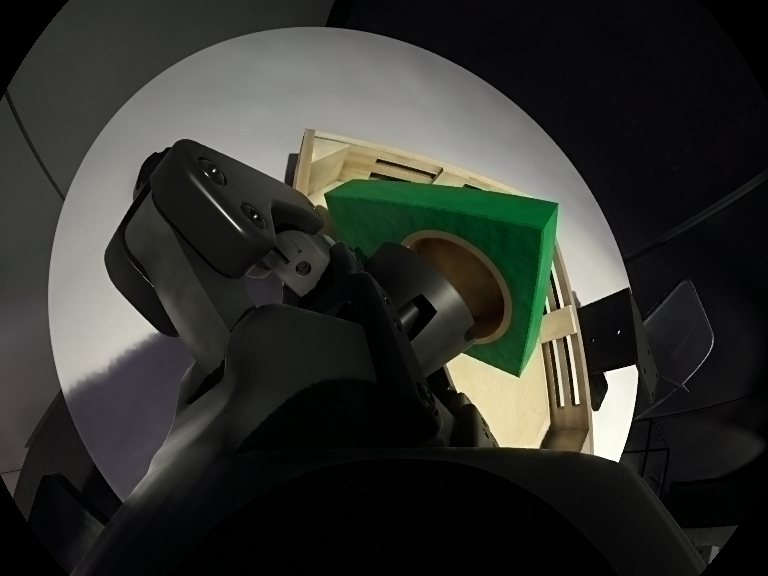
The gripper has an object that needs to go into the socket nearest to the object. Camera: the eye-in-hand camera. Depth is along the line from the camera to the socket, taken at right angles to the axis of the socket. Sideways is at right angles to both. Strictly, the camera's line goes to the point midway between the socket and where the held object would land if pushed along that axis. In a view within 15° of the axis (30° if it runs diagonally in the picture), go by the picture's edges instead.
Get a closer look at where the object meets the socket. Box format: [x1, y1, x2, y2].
[290, 100, 560, 370]
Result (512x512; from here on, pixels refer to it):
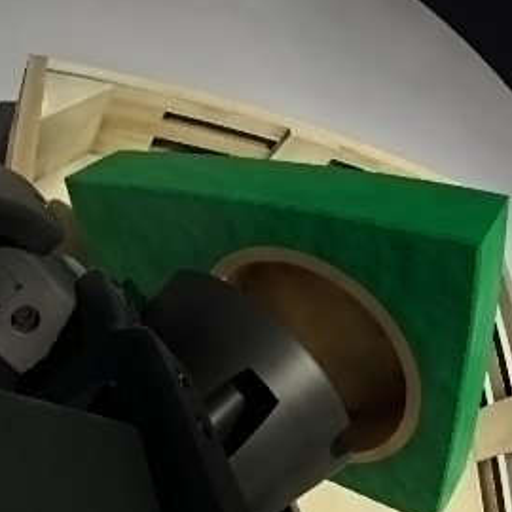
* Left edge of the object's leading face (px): (163, 285)
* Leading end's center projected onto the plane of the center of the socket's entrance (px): (292, 333)
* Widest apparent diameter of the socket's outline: 232 px
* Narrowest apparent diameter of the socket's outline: 150 px
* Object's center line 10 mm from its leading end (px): (222, 402)

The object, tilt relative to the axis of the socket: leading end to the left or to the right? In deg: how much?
2° right

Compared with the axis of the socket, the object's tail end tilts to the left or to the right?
Left
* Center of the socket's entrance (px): (300, 365)

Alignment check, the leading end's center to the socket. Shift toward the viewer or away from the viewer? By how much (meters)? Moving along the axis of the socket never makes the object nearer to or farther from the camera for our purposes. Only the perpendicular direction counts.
0.0075 m away

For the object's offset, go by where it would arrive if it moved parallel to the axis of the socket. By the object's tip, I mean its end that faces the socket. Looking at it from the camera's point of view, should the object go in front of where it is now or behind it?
behind
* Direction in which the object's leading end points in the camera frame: [0.72, -0.63, 0.29]

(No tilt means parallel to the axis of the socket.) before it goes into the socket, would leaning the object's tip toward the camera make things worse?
yes

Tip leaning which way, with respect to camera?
Toward the camera.
